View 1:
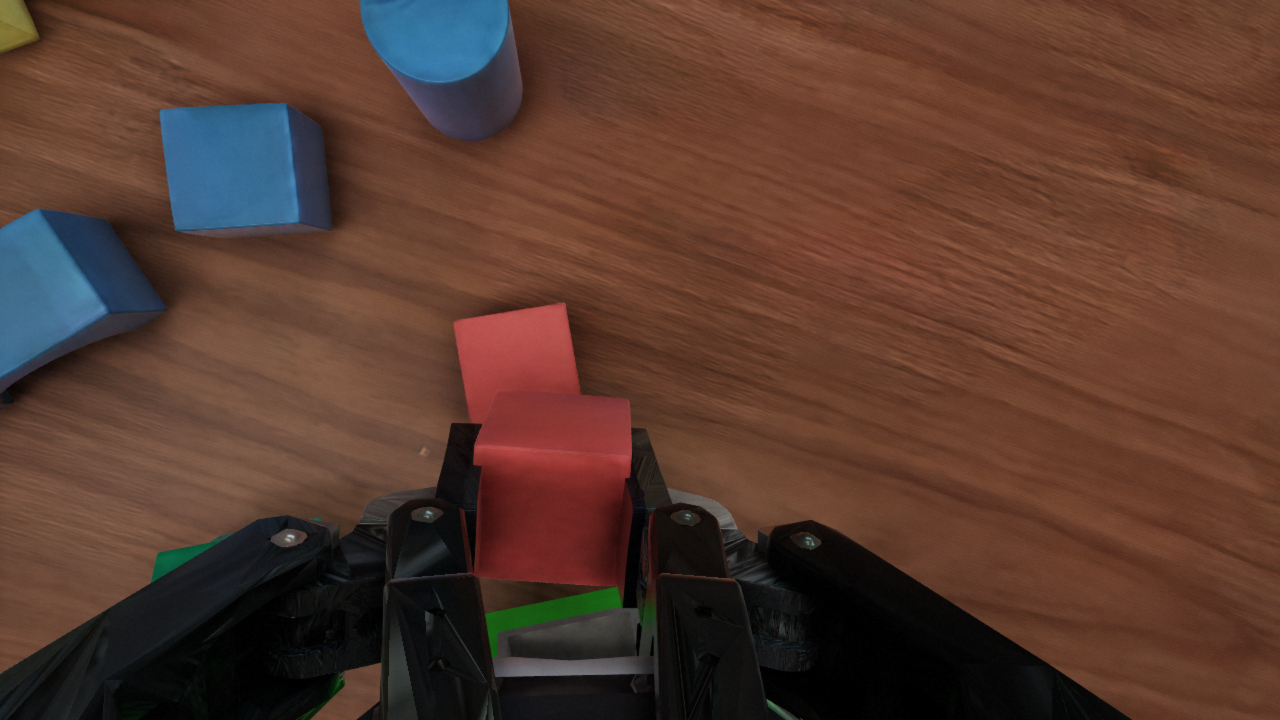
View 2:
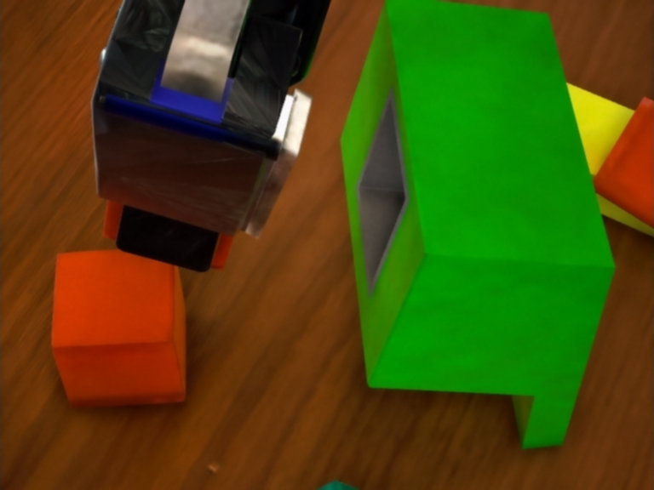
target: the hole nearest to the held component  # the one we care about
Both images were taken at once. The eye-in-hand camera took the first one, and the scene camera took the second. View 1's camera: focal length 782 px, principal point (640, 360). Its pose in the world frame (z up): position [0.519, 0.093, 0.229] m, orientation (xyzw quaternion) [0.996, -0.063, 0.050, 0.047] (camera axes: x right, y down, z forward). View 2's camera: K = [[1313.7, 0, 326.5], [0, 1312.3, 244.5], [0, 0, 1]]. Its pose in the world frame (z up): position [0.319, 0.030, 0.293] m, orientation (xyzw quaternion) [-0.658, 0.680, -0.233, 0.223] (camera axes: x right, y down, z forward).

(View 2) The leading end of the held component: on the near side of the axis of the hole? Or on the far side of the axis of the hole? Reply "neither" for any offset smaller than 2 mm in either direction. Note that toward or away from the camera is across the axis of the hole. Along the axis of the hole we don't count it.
neither
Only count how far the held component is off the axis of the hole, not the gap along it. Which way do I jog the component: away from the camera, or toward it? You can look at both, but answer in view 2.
toward
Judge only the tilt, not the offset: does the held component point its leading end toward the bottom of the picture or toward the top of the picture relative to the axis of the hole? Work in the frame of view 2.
down
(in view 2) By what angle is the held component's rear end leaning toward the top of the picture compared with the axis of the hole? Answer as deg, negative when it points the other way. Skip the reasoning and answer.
11
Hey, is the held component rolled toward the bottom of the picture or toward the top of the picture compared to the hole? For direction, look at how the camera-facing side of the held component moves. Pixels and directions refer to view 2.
down
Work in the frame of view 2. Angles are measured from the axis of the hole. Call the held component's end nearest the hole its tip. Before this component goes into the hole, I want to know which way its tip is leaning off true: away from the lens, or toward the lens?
Toward the lens
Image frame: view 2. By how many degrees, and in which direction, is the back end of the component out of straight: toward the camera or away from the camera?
7°, away from the camera
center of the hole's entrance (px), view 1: (573, 666)
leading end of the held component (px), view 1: (550, 542)
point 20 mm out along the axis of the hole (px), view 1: (558, 590)
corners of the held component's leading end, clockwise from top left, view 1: (492, 503), (618, 512), (618, 588), (468, 578)
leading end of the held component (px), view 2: (247, 186)
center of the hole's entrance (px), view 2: (380, 193)
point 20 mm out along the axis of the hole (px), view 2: (295, 186)
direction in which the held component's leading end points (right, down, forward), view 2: [0.96, 0.27, 0.09]
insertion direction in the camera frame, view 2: [0.97, 0.07, 0.21]
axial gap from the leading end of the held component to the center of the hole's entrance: 30.8 mm
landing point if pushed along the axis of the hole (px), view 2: (378, 197)
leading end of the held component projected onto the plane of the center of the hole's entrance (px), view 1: (573, 661)
